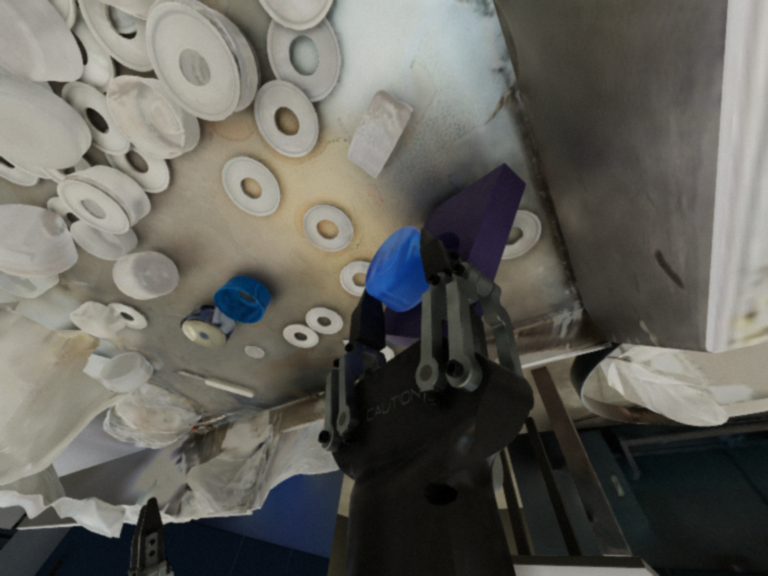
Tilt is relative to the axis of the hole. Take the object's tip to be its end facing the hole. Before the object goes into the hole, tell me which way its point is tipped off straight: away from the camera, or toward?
Away
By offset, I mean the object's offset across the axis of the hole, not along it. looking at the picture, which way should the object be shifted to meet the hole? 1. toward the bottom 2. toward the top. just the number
2
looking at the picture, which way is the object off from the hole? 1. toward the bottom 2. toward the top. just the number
1
